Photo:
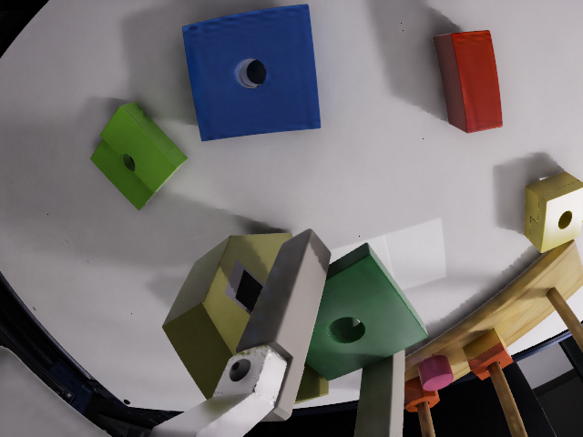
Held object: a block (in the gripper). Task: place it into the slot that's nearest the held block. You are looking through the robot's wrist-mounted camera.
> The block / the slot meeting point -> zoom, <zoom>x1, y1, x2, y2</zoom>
<zoom>140, 167, 410, 437</zoom>
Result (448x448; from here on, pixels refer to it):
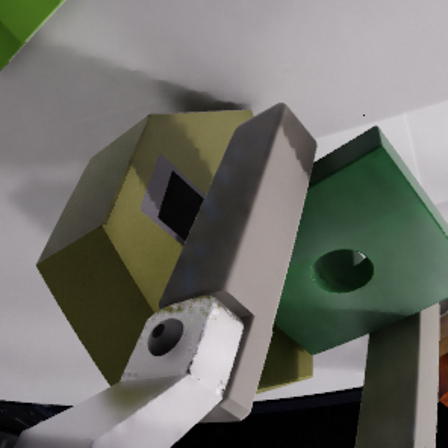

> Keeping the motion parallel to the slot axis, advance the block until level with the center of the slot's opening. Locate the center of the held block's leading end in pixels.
(255,288)

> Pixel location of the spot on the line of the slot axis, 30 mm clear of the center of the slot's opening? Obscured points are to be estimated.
(311,210)

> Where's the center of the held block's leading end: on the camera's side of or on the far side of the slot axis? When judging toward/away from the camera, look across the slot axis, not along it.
far side

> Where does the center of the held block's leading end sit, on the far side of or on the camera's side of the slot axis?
far side

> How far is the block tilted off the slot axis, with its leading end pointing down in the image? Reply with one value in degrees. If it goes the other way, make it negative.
0

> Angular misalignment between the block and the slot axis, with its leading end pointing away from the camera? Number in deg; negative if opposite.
-1

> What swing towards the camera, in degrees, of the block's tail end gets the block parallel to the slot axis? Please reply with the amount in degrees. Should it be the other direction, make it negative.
+1

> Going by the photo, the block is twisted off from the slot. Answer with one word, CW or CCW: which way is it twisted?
CW

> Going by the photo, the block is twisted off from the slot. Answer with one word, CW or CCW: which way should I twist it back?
CCW

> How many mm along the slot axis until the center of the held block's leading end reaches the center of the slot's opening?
1.9 mm

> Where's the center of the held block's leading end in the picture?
(260,286)

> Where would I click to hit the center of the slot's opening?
(233,251)

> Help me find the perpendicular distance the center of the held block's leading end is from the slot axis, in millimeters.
14.2
